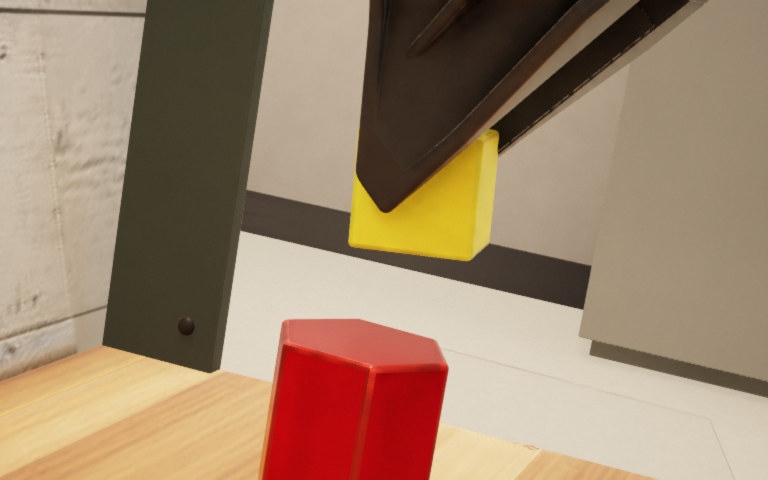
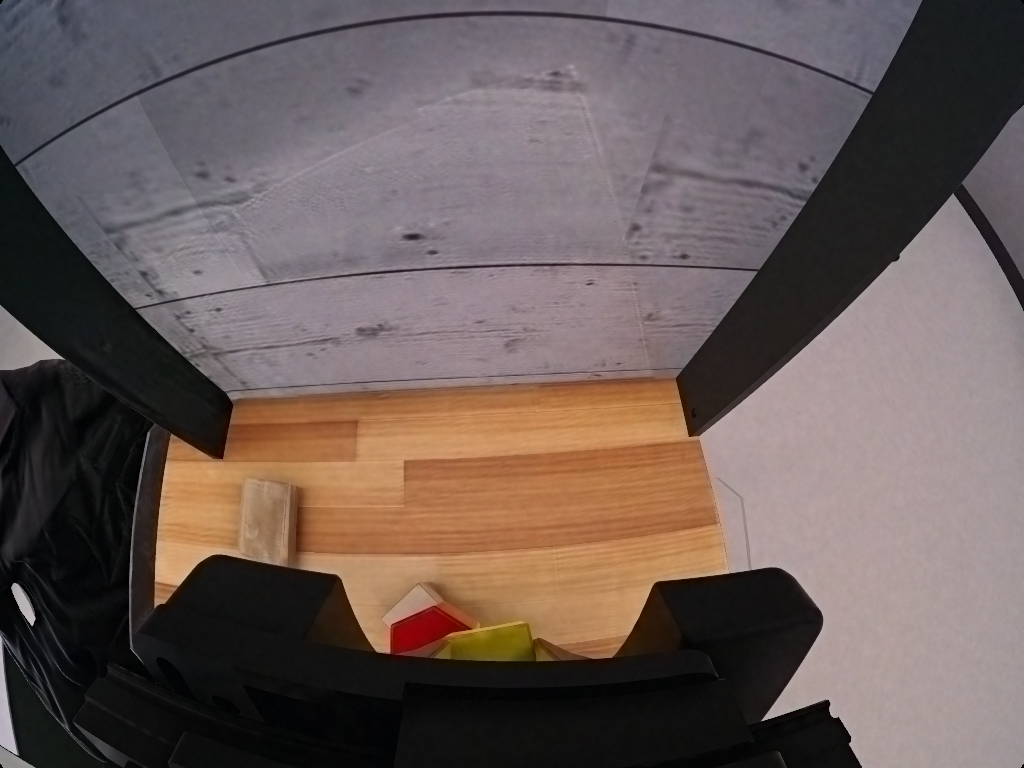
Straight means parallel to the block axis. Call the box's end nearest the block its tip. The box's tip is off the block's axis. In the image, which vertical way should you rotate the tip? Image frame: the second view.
Up
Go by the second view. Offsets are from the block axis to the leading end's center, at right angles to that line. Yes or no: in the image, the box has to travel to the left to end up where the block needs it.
Yes
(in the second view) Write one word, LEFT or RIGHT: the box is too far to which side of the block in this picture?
RIGHT
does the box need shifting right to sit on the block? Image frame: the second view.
no
